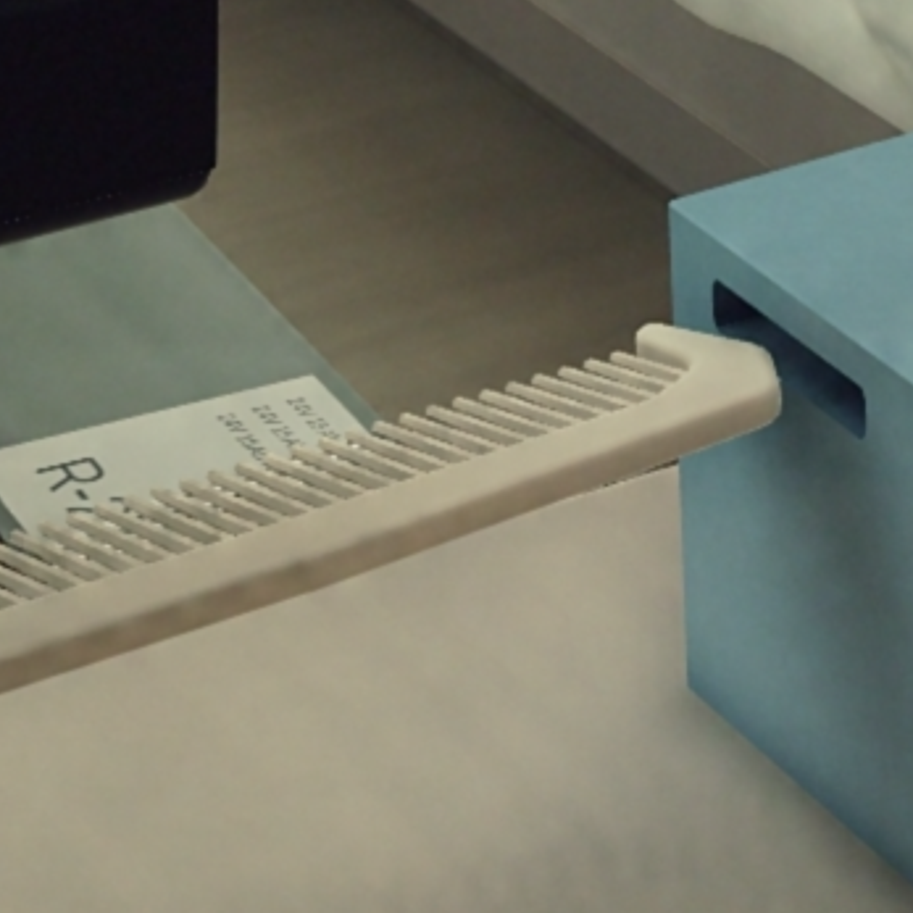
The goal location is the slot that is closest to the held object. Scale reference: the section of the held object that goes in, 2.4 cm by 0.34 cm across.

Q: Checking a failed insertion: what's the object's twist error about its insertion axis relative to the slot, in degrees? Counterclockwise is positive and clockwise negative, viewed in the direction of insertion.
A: 8°
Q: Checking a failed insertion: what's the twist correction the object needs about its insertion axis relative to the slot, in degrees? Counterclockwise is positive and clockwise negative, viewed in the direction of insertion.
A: -8°
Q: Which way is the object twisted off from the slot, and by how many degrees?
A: Counterclockwise, 8°
